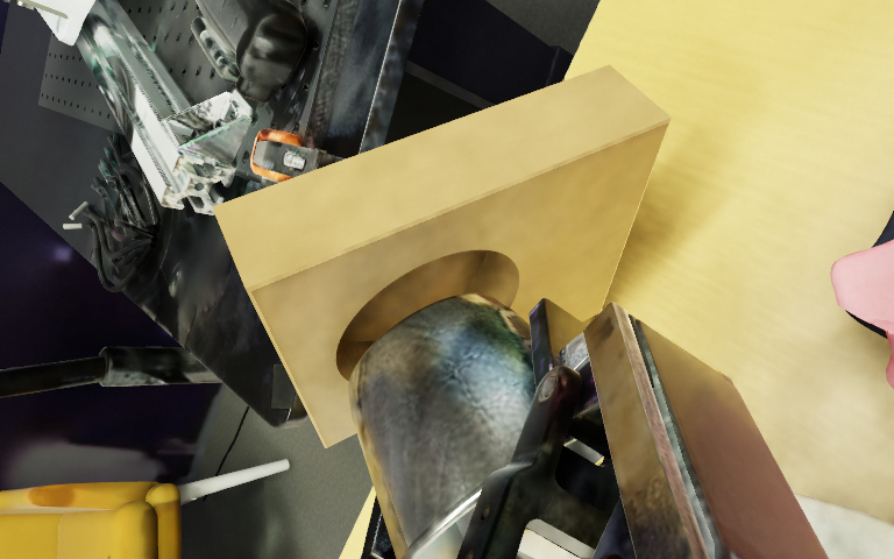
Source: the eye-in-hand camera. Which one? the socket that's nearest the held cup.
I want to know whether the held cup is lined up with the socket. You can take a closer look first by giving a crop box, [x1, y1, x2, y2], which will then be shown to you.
[240, 190, 600, 550]
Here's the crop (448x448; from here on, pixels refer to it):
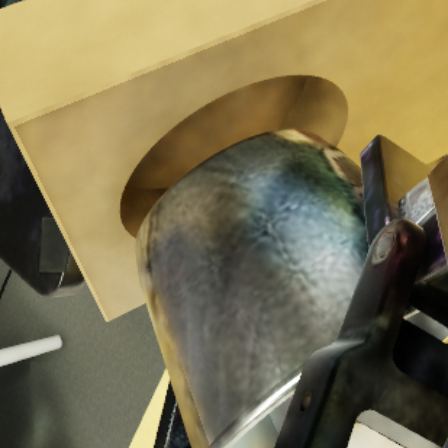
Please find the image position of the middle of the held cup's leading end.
(230, 198)
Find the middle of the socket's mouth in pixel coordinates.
(239, 167)
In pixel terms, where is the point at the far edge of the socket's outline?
(265, 213)
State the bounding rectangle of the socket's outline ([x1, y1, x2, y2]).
[120, 74, 347, 246]
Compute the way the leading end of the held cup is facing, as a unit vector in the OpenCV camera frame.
[-0.51, -0.72, 0.48]
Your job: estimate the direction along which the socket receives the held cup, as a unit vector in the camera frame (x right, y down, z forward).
[-0.47, -0.71, 0.52]
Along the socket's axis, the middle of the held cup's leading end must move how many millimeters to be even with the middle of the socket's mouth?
5.8 mm
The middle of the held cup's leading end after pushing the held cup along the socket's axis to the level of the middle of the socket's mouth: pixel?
(221, 181)
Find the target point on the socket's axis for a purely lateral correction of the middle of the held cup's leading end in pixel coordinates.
(249, 183)
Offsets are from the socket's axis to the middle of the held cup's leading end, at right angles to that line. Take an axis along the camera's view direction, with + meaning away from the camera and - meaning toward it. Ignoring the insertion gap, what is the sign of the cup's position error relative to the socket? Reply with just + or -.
+
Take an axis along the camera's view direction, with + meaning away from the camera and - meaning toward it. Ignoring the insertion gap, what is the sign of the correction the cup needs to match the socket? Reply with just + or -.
-
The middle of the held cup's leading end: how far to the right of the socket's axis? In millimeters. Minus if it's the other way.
-6.3
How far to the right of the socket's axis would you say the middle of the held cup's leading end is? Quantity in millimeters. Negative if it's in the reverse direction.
-6.3
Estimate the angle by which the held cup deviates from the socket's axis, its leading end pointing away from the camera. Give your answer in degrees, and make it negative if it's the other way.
-3
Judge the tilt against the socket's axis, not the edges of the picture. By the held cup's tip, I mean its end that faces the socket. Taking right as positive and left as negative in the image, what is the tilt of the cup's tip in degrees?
-2°
